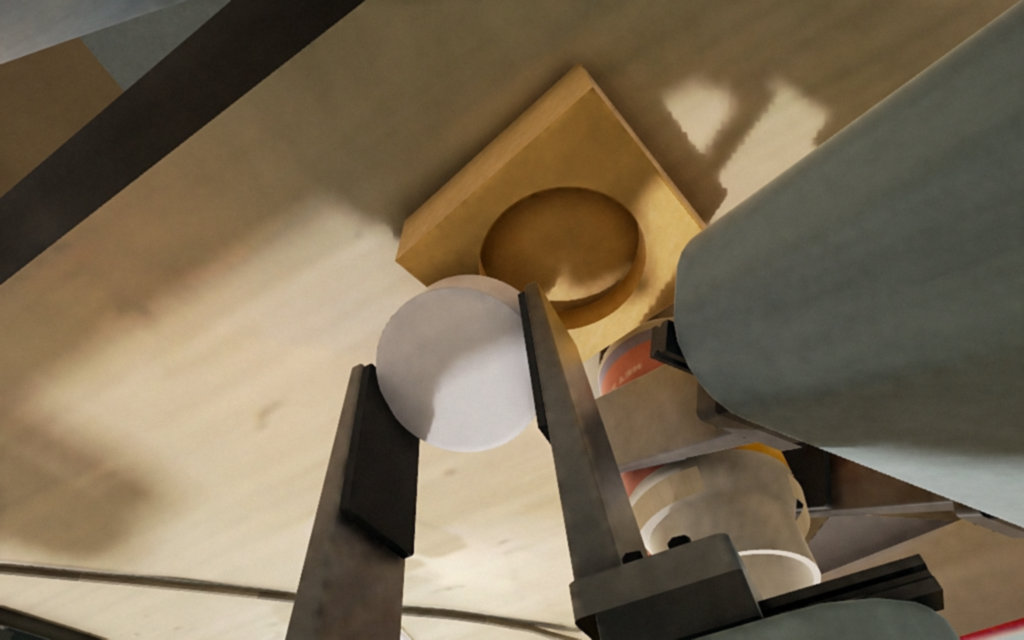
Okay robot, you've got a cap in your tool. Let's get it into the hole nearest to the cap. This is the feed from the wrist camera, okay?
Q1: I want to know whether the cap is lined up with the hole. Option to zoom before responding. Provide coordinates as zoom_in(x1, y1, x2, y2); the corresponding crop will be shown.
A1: zoom_in(230, 70, 750, 590)
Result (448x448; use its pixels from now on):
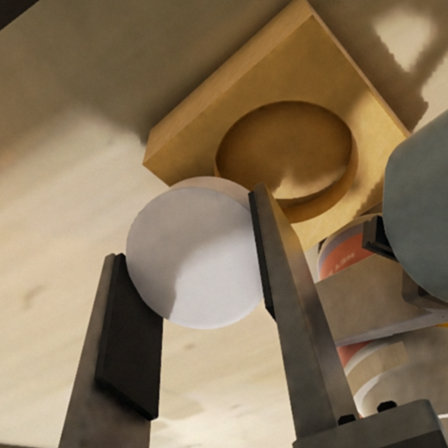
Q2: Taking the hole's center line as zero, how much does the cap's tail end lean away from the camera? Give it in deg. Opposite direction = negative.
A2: -23
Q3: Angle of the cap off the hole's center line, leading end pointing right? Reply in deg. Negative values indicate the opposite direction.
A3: 9
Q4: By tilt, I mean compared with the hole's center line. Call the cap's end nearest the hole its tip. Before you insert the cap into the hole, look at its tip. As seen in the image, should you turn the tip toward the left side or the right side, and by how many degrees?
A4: The left side, 9 degrees
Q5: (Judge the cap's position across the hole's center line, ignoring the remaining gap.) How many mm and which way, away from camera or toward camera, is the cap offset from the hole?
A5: 21.7 mm away from the camera.
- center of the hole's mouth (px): [286, 167]
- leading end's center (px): [209, 244]
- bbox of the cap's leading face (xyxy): [143, 176, 277, 307]
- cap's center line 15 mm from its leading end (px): [199, 257]
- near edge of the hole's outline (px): [285, 100]
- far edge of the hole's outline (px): [287, 224]
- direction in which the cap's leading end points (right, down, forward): [0.16, -0.25, 0.96]
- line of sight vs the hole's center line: 32°
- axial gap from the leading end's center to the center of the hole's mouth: 15.7 mm
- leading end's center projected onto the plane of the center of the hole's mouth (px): [209, 219]
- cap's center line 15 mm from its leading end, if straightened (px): [208, 271]
